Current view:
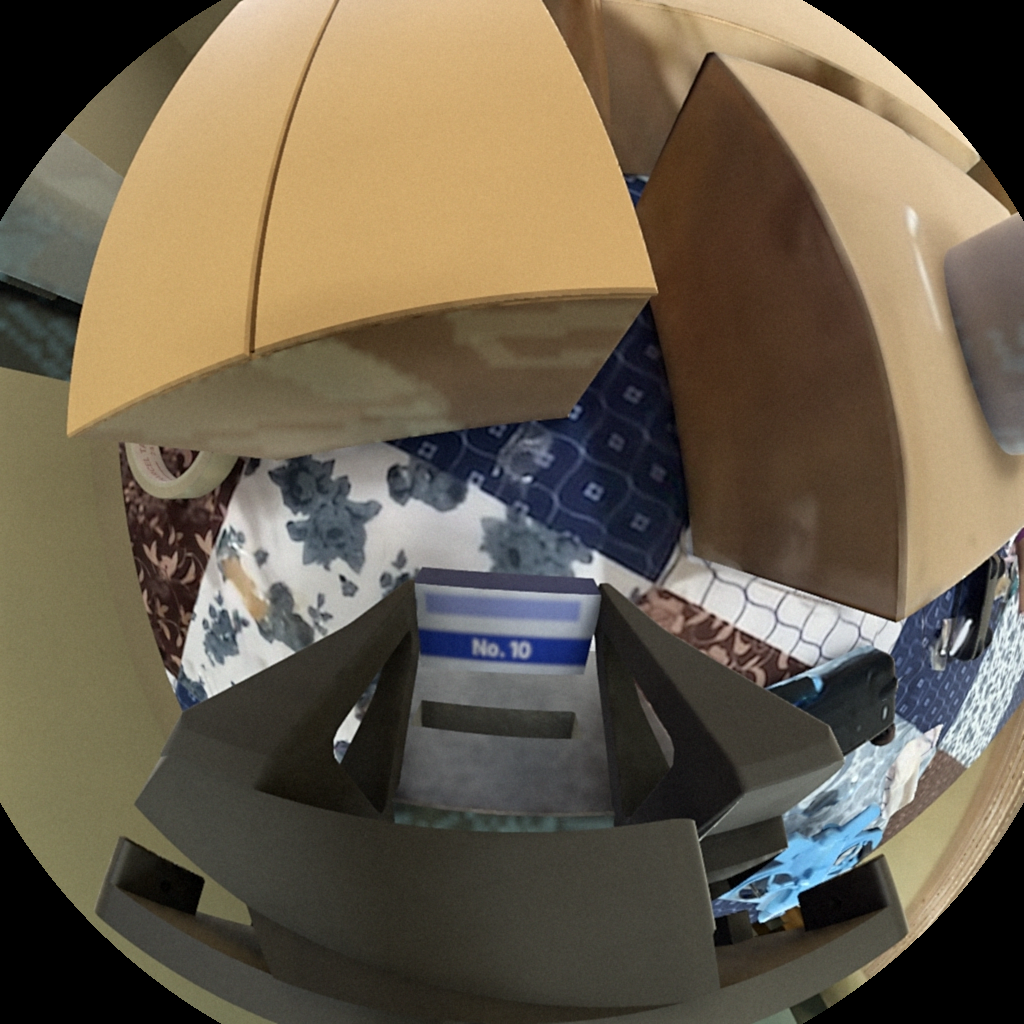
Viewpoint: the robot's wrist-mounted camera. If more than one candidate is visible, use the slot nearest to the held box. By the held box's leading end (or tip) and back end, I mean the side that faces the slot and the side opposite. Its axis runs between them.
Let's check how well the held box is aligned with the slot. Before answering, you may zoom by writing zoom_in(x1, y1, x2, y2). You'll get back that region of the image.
zoom_in(350, 490, 650, 790)
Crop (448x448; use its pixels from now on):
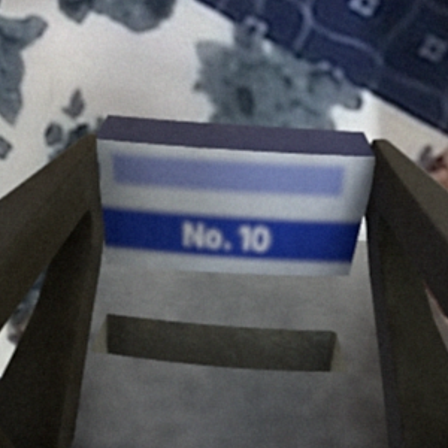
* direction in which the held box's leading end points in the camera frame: [-0.07, 0.97, 0.24]
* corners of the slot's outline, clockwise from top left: (106, 313), (336, 330), (347, 372), (89, 352)
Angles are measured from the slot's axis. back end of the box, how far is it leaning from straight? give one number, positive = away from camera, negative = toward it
-10.9°
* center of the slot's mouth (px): (220, 345)
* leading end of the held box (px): (228, 256)
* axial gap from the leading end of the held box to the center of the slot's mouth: 23.9 mm
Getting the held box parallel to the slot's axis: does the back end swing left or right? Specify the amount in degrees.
right, 0.6°
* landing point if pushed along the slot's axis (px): (220, 351)
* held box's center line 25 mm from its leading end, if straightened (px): (238, 140)
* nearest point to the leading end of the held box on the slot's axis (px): (227, 251)
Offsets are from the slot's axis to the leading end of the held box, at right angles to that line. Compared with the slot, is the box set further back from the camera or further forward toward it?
Further forward
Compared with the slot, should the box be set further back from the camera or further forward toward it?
Further back
